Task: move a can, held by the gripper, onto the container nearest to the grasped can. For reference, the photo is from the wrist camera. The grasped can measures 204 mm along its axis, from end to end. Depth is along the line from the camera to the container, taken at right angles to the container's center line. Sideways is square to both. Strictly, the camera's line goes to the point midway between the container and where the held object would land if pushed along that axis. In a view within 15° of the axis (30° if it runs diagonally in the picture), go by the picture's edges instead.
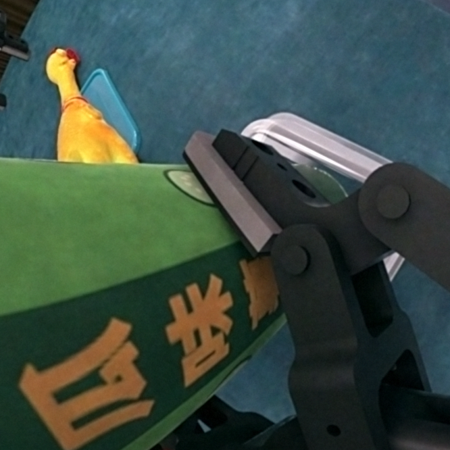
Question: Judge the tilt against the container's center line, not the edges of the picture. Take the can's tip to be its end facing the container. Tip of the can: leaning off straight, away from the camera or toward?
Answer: Toward
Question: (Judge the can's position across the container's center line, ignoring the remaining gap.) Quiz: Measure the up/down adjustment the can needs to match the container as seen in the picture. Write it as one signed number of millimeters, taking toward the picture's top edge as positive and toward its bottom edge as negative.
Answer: +1.3 mm
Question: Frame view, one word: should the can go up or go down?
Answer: up
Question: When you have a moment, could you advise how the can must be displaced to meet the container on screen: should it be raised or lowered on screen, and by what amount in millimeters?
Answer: Raised, 1.3 mm
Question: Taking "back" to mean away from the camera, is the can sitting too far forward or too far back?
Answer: too far forward
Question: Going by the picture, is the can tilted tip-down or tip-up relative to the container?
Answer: tip-up
